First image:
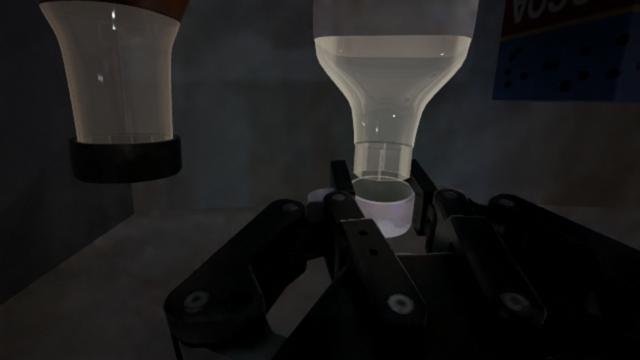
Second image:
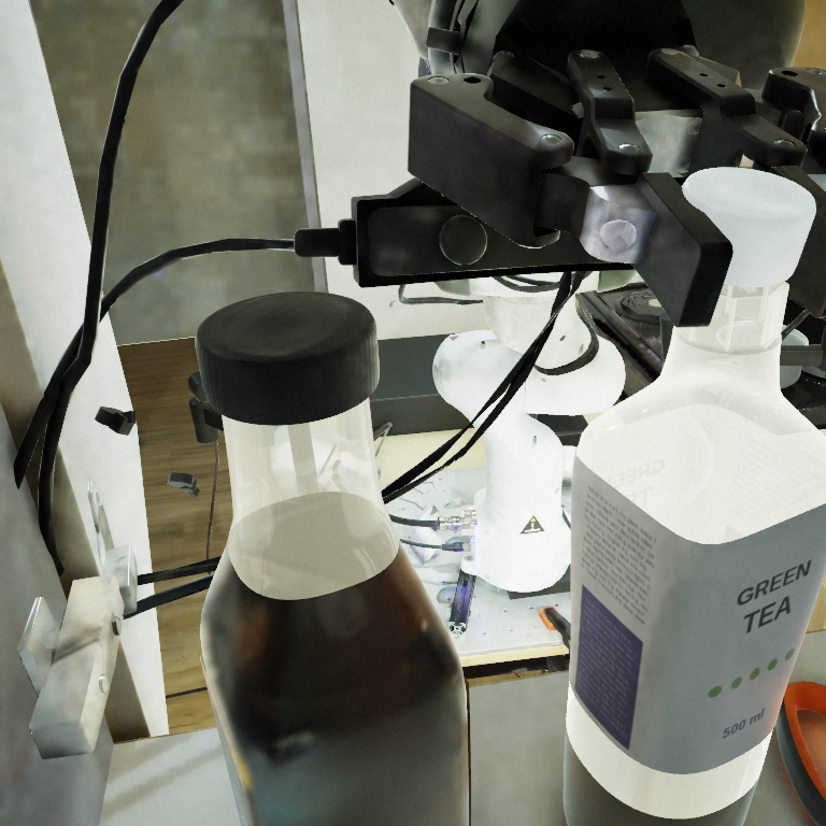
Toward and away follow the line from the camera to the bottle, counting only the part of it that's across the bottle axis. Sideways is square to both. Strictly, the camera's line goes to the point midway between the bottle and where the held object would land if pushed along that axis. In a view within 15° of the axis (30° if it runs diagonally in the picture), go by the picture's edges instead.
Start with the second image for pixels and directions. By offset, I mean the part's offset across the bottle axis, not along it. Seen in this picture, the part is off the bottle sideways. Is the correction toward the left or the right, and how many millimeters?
Toward the right, 1.8 mm

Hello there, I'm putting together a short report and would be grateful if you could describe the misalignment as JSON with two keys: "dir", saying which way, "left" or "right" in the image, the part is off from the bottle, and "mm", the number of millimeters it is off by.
{"dir": "left", "mm": 1.8}

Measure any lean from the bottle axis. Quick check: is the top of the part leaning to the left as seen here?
No.

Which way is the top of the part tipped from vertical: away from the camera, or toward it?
toward

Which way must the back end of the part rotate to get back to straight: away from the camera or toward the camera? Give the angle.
Away from the camera, 7°

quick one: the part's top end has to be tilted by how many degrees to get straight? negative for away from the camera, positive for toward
-7°

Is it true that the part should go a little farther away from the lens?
No

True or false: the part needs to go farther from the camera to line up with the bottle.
False
